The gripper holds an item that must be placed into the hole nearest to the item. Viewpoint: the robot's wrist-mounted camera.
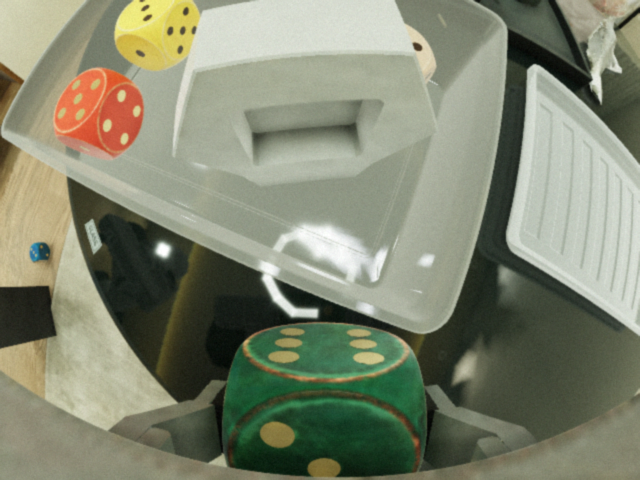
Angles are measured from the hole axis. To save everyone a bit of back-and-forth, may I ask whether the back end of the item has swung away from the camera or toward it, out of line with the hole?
Away
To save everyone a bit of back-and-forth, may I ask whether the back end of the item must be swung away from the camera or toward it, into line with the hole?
Toward
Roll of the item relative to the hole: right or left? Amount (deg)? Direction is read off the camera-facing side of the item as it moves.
left, 3 degrees
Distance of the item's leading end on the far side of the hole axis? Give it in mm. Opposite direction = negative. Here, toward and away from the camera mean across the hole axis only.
-25.8
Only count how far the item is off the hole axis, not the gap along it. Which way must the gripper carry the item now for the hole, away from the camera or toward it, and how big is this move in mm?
Away from the camera, 25.8 mm.
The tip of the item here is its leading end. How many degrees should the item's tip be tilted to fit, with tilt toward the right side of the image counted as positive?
-7°
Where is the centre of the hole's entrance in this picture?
(307, 137)
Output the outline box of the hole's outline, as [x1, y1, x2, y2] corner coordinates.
[225, 98, 386, 167]
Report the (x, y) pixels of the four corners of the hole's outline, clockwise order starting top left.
(225, 112), (386, 98), (360, 156), (254, 167)
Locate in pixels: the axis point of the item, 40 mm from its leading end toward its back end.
(322, 450)
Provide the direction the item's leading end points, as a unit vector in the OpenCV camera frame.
[0.02, -1.00, 0.01]
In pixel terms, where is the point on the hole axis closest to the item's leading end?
(327, 325)
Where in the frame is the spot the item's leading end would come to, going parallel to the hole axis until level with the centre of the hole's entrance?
(299, 104)
